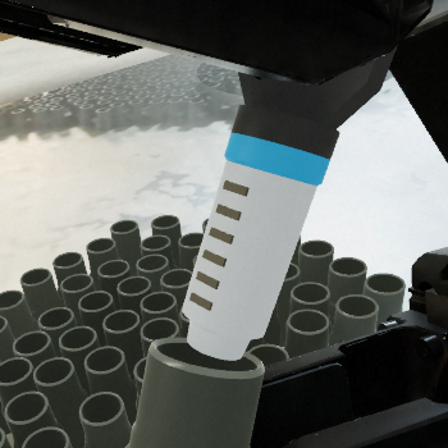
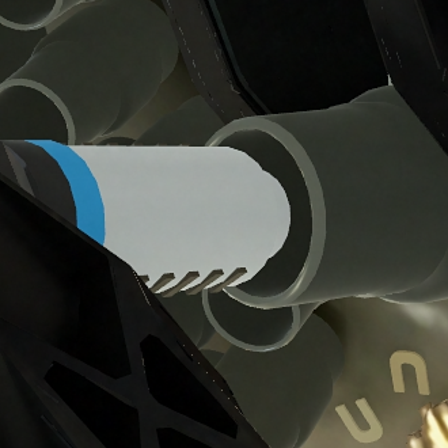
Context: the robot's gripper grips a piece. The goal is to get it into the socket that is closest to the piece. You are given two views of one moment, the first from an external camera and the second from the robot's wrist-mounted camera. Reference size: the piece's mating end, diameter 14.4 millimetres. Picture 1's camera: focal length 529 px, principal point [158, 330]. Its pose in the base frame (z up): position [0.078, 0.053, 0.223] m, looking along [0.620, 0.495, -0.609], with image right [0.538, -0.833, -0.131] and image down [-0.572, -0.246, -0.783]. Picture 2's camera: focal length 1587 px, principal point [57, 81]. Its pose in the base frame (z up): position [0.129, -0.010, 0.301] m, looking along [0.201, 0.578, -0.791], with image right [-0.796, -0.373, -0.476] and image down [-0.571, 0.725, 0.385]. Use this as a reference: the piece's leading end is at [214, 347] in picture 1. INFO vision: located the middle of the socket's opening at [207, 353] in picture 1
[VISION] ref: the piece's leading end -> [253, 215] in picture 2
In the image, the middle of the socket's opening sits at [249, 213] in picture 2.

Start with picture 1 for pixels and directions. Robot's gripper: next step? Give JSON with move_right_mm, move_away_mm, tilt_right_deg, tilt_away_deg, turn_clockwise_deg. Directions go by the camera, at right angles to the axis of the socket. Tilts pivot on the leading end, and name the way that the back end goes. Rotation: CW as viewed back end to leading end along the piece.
{"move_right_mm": -1.1, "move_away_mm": 2.4, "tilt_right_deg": -7, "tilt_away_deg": 6, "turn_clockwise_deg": 0}
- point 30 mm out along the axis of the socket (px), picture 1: [239, 181]
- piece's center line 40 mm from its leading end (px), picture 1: [293, 105]
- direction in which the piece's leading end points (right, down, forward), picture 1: [-0.26, 0.91, 0.33]
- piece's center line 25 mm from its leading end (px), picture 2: [87, 221]
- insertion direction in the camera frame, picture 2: [0.81, -0.05, 0.58]
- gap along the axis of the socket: 2.0 mm
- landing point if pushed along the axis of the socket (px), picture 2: [266, 213]
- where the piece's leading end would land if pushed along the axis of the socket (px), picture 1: [212, 357]
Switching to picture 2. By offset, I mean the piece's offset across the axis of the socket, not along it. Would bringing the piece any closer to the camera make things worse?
Yes
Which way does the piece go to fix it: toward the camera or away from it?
Away from the camera, 2.6 mm.
